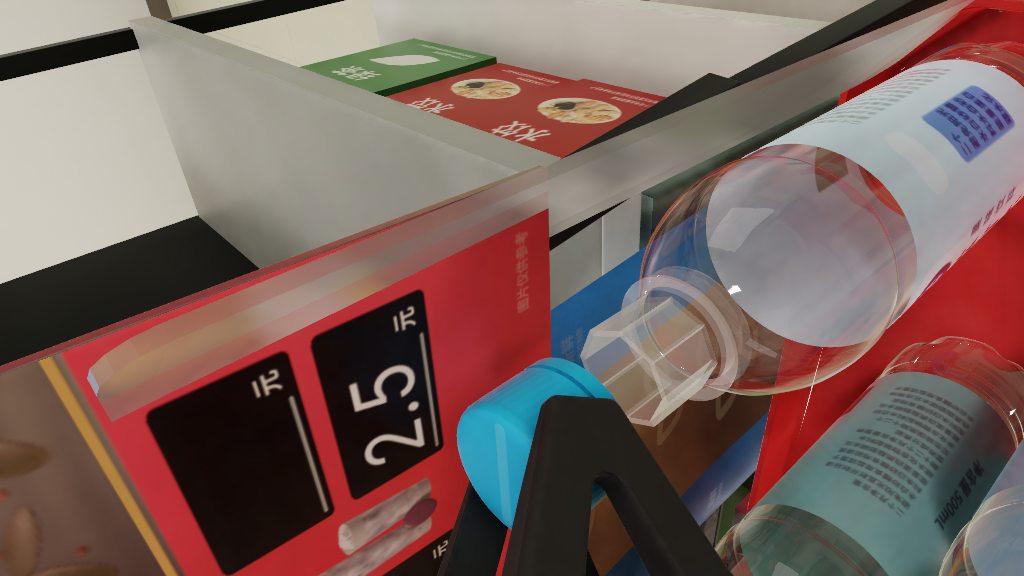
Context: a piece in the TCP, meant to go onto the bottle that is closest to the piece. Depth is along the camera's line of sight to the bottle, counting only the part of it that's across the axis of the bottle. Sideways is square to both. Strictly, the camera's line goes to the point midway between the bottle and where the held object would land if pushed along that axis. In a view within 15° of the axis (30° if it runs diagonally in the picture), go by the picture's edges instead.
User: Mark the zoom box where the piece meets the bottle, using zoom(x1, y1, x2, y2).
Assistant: zoom(480, 286, 770, 576)
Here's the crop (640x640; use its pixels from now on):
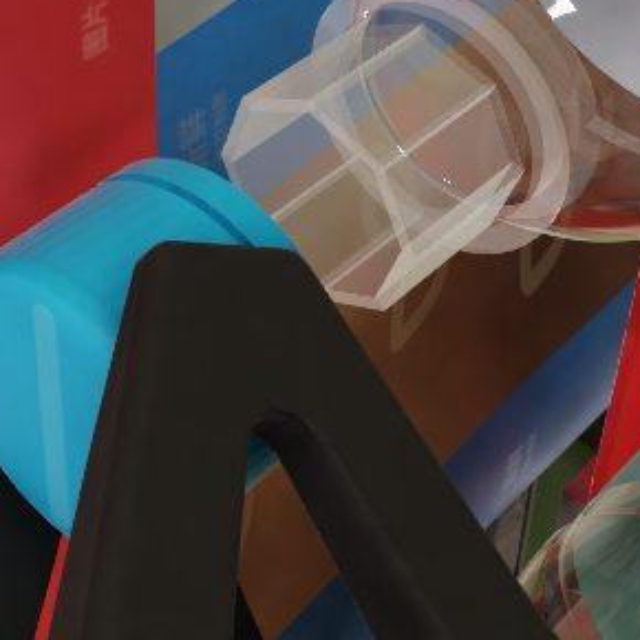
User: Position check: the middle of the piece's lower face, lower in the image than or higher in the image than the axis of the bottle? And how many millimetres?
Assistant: lower, 2 mm
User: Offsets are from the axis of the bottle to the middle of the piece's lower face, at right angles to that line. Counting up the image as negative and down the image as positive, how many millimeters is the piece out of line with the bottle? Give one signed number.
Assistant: +2 mm
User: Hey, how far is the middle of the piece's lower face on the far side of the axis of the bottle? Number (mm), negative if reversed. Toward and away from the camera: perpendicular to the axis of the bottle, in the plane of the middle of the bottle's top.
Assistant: +2
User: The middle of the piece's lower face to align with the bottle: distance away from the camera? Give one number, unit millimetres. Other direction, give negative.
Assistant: -2
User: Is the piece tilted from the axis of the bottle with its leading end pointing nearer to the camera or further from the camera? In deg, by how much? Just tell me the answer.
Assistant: further, 6 degrees
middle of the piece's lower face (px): (209, 302)
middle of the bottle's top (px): (312, 202)
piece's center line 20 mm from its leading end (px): (56, 417)
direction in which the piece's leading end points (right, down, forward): [0.71, -0.36, 0.61]
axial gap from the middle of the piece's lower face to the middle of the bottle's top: 15 mm
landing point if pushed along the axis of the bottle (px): (312, 227)
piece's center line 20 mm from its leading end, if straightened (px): (47, 422)
